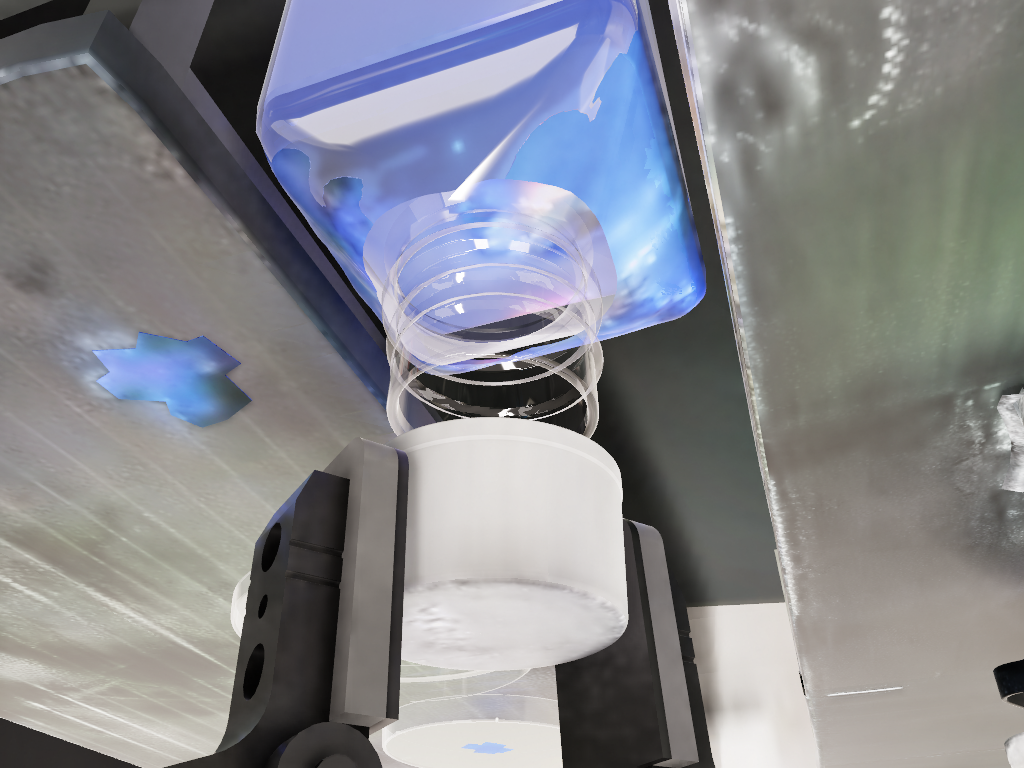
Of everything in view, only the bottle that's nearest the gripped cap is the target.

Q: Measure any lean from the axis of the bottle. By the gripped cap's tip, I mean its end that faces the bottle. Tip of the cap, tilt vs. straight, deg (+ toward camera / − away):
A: 2°
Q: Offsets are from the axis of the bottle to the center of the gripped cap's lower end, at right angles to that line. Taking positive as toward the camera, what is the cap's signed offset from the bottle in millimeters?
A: -5.9 mm
